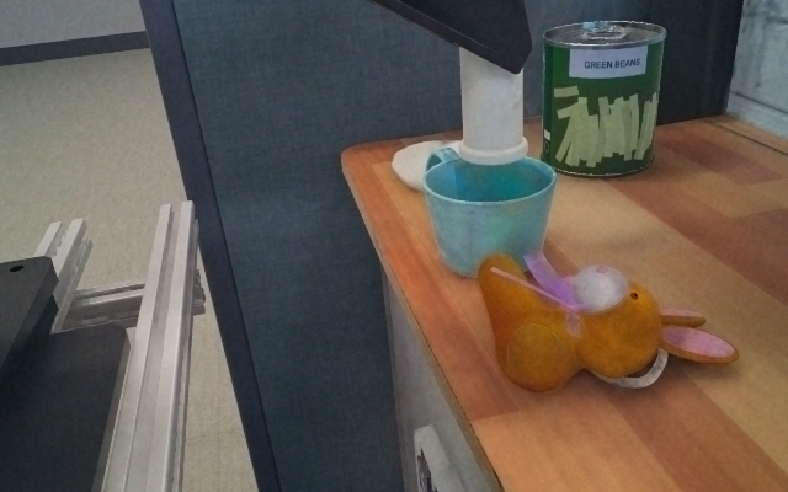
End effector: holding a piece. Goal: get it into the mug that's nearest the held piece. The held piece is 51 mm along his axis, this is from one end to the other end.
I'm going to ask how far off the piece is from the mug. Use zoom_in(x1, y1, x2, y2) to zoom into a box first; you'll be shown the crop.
zoom_in(300, 0, 580, 280)
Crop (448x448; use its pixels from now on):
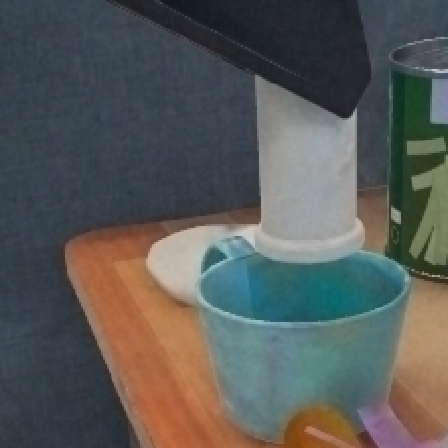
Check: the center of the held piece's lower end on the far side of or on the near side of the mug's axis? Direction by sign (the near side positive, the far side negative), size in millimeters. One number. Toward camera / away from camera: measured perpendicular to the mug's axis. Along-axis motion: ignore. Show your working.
Lower end at [309, 244], mug at [301, 281]
Gap along the axis ≈ 10.3 mm
Pushed straight in, it lands at [309, 280]
Its miss has a component of 1.0 px to the far side
Scale that way ≈ 1.35 px/mm
Offset = 1.0 / 1.35 = 0.7 mm
Answer: -0.7
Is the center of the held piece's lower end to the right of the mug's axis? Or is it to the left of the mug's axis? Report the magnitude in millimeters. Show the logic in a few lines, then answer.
Lower end at [309, 244], mug at [301, 281]
Gap along the axis ≈ 10.3 mm
Pushed straight in, it lands at [309, 280]
Its miss has a component of 8.2 px right
Scale that way ≈ 3.67 px/mm
Offset = 8.2 / 3.67 = 2.2 mm
Answer: Right, 2.2 mm
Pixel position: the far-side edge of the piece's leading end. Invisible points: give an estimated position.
[308, 225]
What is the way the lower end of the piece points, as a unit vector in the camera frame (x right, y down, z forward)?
[0.09, 0.87, 0.48]
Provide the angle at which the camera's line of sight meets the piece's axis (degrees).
69°
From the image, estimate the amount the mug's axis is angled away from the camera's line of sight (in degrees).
68°
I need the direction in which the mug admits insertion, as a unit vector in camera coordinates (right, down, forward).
[0.08, 0.88, 0.46]
